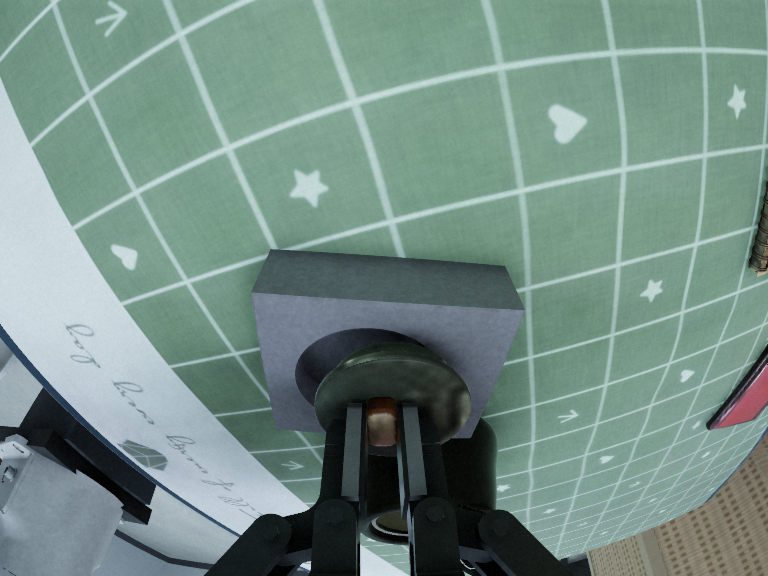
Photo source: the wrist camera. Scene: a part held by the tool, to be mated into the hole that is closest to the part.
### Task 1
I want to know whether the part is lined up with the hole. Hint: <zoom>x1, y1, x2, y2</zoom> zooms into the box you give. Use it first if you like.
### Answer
<zoom>240, 206, 610, 576</zoom>
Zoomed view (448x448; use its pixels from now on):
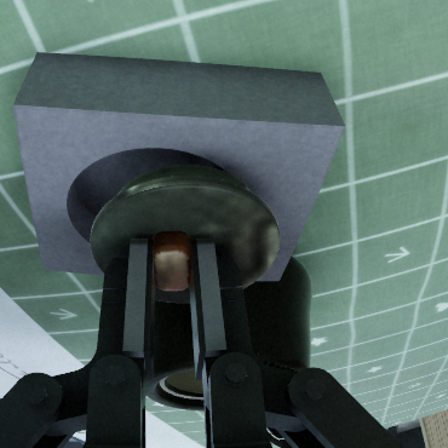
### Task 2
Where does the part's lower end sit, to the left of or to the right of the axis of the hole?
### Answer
right
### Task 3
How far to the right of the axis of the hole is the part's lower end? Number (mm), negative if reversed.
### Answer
9.7
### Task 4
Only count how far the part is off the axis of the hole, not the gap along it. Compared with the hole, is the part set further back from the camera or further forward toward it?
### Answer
Further forward
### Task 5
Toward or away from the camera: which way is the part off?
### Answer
Toward the camera
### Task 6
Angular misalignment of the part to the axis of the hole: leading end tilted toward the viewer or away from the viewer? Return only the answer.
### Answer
away
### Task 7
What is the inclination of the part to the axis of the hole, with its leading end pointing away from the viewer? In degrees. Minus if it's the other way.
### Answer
3
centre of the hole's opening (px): [155, 214]
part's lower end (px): [184, 219]
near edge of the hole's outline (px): [153, 147]
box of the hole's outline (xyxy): [66, 148, 244, 263]
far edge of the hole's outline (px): [157, 263]
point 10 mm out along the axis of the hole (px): [154, 237]
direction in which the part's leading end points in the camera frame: [0.00, -0.54, 0.84]
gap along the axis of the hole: 3.5 mm
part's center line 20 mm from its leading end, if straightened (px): [185, 270]
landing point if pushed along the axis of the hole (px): [184, 211]
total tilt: 3°
